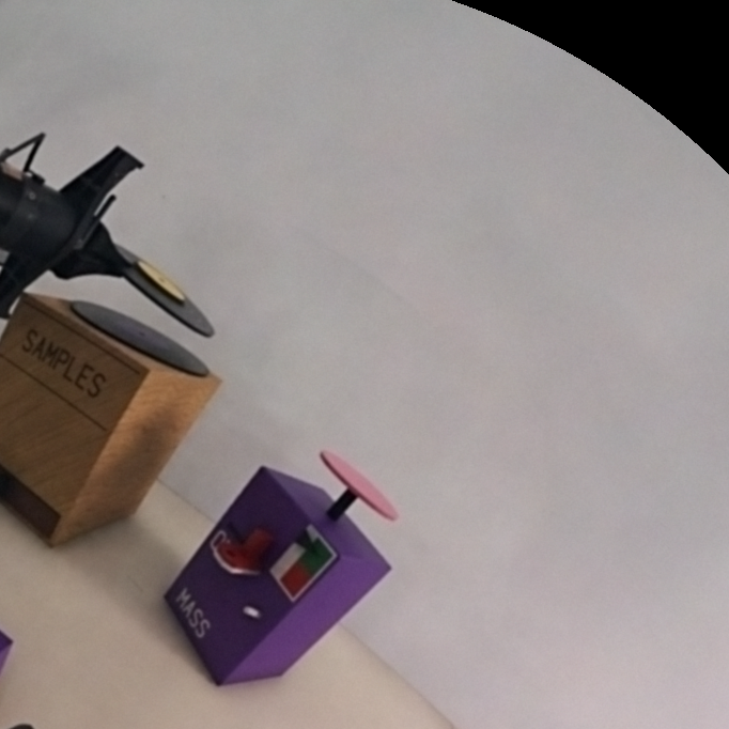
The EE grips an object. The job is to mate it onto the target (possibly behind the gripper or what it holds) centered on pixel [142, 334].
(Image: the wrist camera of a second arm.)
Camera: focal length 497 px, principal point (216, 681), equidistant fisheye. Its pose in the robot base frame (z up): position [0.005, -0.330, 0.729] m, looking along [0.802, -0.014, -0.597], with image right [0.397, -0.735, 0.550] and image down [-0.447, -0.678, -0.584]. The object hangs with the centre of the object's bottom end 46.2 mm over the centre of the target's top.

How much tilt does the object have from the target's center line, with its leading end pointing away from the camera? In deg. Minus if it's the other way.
5
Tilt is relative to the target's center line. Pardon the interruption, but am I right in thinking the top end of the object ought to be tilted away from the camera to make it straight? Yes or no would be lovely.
Yes
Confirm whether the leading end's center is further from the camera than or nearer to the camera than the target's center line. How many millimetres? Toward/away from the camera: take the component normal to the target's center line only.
Unclear from this view: probably between 11.0 mm further and 39.0 mm further. A closer look or another angle would help.
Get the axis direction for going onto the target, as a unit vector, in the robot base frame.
[0.00, 0.00, -1.00]
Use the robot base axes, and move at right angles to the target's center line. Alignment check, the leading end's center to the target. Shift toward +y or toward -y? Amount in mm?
-y, 19.9 mm
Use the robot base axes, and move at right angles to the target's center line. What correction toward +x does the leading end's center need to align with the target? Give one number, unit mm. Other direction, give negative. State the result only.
-3.7
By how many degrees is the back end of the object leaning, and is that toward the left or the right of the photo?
12°, toward the right.
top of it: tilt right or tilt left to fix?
left
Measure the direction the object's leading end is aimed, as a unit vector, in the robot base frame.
[-0.04, 0.22, -0.97]
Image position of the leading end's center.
(155, 286)
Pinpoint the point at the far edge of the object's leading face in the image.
(162, 279)
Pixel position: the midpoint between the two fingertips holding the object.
(121, 265)
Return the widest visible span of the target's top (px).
156 px
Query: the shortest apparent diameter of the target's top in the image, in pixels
24 px
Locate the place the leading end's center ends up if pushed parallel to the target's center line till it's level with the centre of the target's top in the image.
(130, 325)
